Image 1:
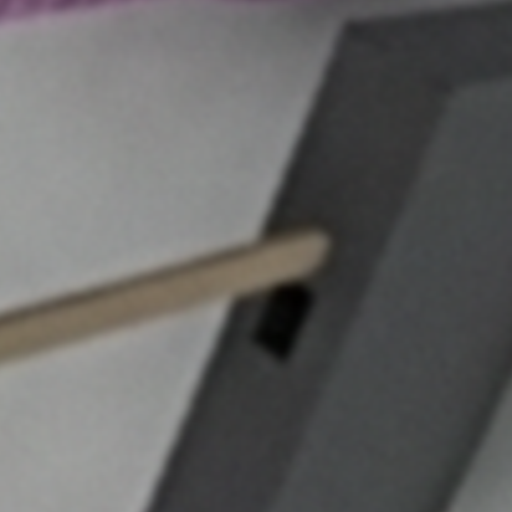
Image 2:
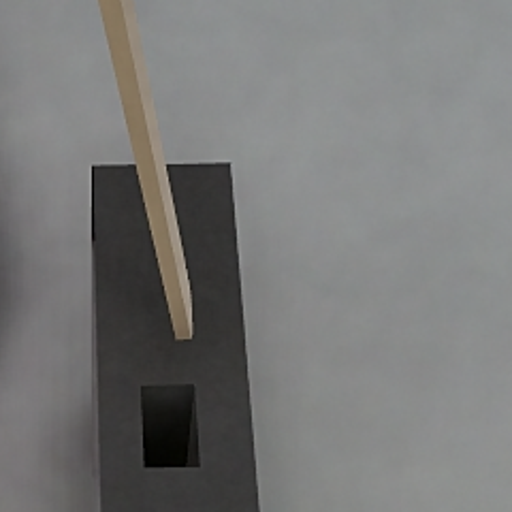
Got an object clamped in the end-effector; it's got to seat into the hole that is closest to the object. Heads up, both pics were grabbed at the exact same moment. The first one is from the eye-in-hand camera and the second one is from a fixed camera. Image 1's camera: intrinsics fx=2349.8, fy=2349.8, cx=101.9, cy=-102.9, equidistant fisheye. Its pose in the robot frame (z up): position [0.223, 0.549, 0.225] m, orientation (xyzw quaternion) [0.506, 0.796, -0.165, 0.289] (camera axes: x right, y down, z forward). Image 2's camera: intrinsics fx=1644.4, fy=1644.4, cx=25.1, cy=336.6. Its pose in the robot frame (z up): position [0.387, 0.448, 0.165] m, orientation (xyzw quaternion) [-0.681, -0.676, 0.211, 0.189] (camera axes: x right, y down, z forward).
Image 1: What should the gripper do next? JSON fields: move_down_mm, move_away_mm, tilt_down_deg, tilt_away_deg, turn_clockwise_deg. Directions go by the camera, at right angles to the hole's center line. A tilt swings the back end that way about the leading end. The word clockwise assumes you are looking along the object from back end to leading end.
{"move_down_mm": 5.5, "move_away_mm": 7.7, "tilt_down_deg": -1, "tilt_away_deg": -12, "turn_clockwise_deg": -2}
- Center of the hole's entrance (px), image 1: (283, 317)
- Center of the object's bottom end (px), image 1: (320, 246)
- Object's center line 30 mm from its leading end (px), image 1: (70, 319)
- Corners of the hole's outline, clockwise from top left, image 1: (279, 269), (316, 295), (286, 365), (250, 340)
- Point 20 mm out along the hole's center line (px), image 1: (155, 356)
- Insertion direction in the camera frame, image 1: [0.63, -0.03, 0.78]
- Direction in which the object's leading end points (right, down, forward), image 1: [0.76, -0.11, 0.64]
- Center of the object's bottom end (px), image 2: (184, 321)
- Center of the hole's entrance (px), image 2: (169, 425)
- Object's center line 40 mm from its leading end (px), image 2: (131, 72)
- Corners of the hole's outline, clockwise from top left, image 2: (140, 385), (194, 384), (200, 467), (144, 468)
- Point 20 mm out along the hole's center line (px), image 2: (180, 292)
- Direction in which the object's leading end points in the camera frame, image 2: [0.17, 0.39, 0.90]
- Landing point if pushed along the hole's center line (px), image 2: (183, 332)
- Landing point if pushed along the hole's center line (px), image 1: (331, 243)
